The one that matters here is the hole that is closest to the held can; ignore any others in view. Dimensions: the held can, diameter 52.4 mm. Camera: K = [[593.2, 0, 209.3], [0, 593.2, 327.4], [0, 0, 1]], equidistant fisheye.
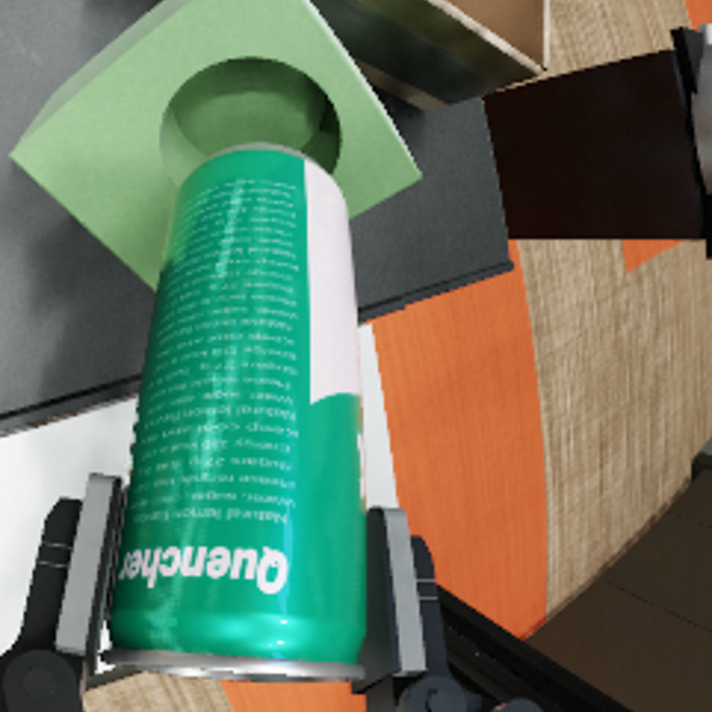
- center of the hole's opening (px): (250, 143)
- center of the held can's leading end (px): (260, 201)
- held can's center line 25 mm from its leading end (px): (257, 261)
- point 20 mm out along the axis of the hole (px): (252, 173)
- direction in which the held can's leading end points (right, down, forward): [0.09, -0.81, 0.58]
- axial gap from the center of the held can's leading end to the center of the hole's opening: 11.2 mm
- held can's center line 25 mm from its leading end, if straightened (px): (263, 248)
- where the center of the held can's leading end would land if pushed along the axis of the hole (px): (259, 184)
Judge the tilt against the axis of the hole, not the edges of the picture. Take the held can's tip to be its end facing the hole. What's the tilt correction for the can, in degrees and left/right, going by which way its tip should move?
4° left
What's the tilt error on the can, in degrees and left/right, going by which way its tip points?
4° right
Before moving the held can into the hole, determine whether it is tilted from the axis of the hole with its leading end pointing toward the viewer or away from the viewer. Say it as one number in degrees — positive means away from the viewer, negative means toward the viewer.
-11
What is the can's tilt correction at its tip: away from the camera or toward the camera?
The tip needs 11° away from the camera.
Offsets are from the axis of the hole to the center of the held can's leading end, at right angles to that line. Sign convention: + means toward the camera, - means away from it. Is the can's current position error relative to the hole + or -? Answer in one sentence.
The error is -.
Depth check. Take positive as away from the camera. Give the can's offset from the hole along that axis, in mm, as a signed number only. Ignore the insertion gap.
+14.7
